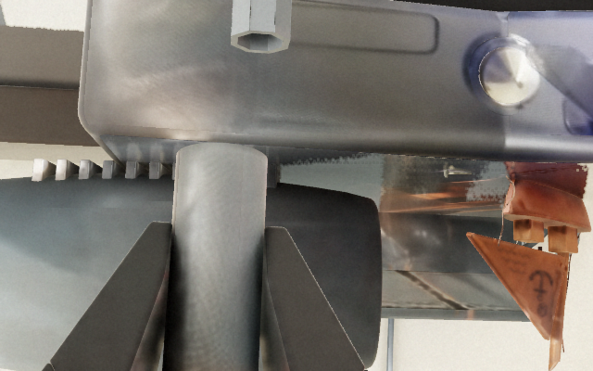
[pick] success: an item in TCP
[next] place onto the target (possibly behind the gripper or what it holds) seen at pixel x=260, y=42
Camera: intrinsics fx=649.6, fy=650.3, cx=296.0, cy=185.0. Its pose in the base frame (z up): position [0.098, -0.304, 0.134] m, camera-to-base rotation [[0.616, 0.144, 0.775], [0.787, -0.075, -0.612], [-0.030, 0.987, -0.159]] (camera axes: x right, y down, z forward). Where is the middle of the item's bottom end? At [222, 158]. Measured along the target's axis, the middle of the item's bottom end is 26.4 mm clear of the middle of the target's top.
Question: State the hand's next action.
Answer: Tilt the item's rear end 8 deg to the far side, pivoting on its leading end. Shift the item 6.5 mm right and 7.4 mm to the far side. Then push it straight on.
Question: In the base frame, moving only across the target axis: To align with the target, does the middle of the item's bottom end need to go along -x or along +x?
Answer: +x
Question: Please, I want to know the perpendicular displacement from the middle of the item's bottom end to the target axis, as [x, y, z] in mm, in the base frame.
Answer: [9.8, -0.4, 0.0]
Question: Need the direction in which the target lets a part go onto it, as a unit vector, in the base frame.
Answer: [0.00, 0.00, -1.00]
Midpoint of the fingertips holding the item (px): [225, 233]
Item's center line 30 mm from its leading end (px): [213, 319]
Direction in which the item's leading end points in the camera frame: [0.02, -0.96, 0.29]
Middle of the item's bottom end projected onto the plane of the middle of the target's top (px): [228, 26]
